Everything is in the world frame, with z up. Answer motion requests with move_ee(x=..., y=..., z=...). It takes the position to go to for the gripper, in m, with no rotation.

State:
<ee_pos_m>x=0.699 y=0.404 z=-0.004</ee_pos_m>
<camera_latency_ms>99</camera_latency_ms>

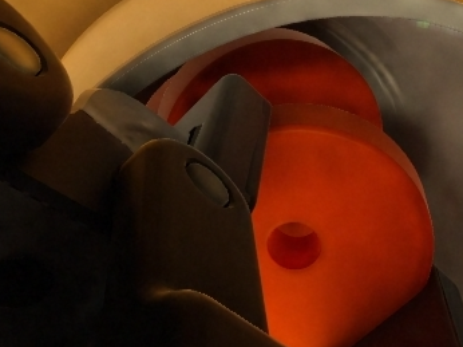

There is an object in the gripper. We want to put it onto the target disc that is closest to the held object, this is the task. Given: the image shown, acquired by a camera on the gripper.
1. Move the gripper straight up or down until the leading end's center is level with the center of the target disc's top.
move_ee(x=0.699, y=0.404, z=-0.017)

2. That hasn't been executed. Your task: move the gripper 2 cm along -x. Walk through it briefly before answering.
Now at x=0.699 y=0.404 z=-0.004
Move by x=-0.020 y=0.000 z=0.000
x: 0.699 - 0.020 = 0.679
y: 0.404 + 0.000 = 0.404
z: -0.004 + 0.000 = -0.004
So: move_ee(x=0.679, y=0.404, z=-0.004)

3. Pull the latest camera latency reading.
99 ms
